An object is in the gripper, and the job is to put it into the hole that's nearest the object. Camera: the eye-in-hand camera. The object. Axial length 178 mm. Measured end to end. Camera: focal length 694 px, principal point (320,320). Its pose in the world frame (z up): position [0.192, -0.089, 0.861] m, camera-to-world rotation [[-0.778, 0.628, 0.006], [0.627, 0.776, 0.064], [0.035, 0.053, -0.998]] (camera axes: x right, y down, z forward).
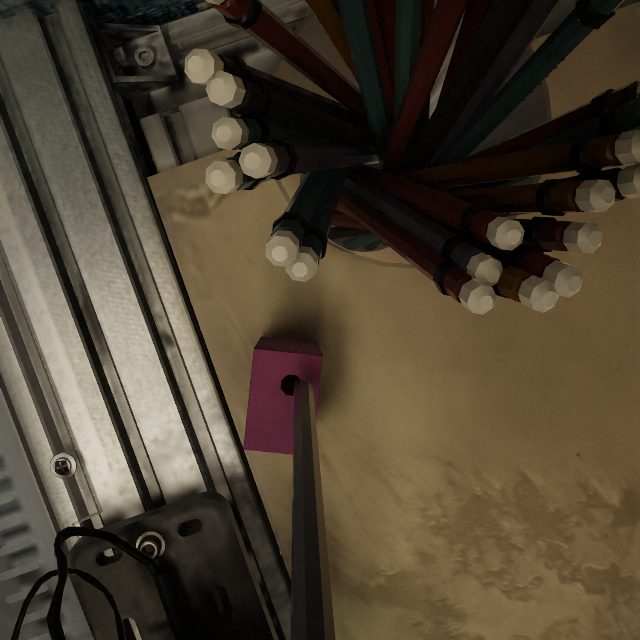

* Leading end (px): (303,388)
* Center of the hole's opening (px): (291,385)
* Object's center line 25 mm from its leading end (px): (303,409)
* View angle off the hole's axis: 8°
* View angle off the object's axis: 15°
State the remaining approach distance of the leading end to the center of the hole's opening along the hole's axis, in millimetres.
Hard to tell when looking along the axis: probably 0 to 12 mm. A look from the side would settle it.
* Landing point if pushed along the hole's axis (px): (302,385)
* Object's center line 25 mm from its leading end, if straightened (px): (304,400)
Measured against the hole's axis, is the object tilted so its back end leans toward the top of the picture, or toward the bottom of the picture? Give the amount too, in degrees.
7° down
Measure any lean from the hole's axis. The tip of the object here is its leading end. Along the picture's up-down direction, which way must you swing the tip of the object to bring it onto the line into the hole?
Downward
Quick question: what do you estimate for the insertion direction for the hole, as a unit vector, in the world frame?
[0.00, 0.00, -1.00]
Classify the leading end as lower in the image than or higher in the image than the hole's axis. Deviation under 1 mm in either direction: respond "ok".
ok
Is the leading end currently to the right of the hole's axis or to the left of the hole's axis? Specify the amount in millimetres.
4.4 mm right
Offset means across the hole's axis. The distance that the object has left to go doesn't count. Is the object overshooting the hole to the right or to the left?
right
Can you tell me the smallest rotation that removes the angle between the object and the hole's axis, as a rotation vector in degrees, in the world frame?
[5, -4, 0]
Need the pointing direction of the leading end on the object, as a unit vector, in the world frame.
[-0.07, -0.09, -0.99]
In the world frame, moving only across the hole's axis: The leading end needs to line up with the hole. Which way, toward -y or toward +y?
-y
